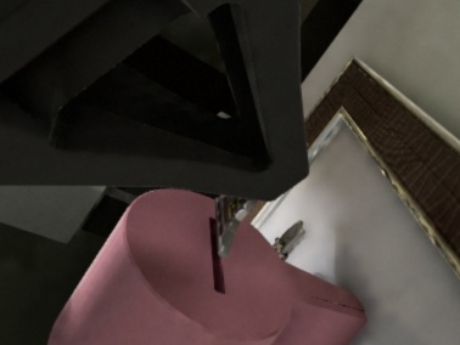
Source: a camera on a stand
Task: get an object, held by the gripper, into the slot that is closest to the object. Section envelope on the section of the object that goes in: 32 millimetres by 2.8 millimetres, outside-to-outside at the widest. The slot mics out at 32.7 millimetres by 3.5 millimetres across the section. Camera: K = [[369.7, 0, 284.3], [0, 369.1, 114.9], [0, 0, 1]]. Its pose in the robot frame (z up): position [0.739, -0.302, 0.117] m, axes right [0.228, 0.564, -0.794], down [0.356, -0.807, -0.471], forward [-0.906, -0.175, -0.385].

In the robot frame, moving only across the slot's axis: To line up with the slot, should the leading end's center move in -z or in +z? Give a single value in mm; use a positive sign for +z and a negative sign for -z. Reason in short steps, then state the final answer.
Move right ≈ 3.8 mm, along [0.43, 0.00, -0.90]
Move away from the camera ≈ -0.5 mm, along [-0.90, 0.00, -0.43]
z: 3.8 × -0.9 + -0.5 × -0.43 = -3.2 mm
Answer: -3.2
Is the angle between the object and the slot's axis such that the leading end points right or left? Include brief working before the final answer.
Leading end at (218, 225)
10 mm back along its center line: (239, 200)
If it were straight, that would be at (236, 200)
The difference has a component of 2.8 px right
At about 3.3 px/mm, that's 2.8 / 3.3 = 0.8 mm
Its rear end leans asin(0.8 / 10) = 5° that way, so its leading end points left
Answer: Left
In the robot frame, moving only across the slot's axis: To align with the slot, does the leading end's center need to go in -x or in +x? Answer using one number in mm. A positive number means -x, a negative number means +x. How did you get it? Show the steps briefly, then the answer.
Move right ≈ 3.8 mm, along [0.43, 0.00, -0.90]
Move away from the camera ≈ -0.5 mm, along [-0.90, 0.00, -0.43]
x: 3.8 × 0.43 + -0.5 × -0.9 = 2.1 mm
Answer: -2.1
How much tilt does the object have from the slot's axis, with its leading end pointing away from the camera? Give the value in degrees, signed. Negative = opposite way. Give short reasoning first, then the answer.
If it were straight, the object would be seen about 61° from end-on
It's seen about 68° from end-on
Its rear end leans 68 - 61 = 7° away from the camera, so its leading end points toward the camera
Answer: -7
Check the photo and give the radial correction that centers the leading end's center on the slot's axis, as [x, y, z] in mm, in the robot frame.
[2.1, 0.0, -3.2]
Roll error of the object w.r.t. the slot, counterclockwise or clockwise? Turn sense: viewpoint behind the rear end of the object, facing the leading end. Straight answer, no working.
Clockwise
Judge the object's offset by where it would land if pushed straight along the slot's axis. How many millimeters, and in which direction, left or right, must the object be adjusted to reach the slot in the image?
3.8 mm, right
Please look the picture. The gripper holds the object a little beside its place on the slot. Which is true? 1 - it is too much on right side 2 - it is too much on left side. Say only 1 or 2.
2
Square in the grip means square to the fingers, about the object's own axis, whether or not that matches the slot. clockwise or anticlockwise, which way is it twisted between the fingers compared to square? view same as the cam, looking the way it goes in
clockwise
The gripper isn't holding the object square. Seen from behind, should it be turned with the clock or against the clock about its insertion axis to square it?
It should be turned against the clock.
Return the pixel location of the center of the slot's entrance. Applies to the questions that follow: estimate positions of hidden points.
(216, 250)
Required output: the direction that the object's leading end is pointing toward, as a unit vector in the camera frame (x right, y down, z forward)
[-0.64, 0.76, 0.05]
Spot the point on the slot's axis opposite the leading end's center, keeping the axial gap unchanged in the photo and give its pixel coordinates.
(228, 233)
